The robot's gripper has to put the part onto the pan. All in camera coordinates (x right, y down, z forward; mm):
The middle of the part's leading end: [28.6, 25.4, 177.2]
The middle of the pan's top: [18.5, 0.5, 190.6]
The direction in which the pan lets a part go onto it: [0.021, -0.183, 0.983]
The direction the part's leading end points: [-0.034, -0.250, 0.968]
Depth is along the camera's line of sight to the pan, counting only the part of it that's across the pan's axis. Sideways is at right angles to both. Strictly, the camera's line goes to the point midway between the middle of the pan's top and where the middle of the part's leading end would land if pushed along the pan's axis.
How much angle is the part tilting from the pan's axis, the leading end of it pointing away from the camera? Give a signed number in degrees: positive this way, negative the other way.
-5
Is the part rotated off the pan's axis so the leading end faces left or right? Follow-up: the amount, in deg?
1 deg left
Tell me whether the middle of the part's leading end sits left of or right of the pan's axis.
right
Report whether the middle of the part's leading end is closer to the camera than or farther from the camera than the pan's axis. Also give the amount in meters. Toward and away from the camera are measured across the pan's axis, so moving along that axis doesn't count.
0.024 m farther
